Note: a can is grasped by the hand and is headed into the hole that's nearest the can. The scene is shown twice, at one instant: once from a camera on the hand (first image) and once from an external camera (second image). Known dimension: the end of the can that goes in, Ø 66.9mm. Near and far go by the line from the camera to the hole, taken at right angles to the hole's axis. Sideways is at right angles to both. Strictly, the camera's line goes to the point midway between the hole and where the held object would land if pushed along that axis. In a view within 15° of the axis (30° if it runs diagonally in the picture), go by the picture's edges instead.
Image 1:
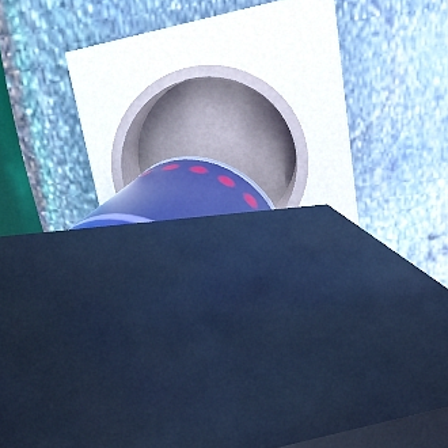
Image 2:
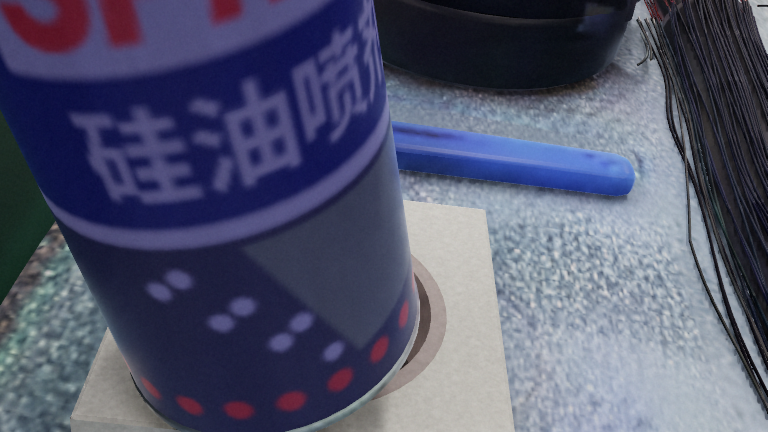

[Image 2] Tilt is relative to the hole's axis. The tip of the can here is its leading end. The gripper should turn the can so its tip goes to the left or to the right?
So the tip goes to the left.
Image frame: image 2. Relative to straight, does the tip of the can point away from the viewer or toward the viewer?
away
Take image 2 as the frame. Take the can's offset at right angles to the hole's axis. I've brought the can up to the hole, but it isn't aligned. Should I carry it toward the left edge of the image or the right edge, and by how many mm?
The right edge, 6 mm
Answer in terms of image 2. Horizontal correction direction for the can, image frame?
right
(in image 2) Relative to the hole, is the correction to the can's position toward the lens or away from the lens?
Away from the lens
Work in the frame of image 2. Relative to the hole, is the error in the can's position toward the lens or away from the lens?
Toward the lens
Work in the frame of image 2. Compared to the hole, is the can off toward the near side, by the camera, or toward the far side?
Toward the near side, 25 mm.
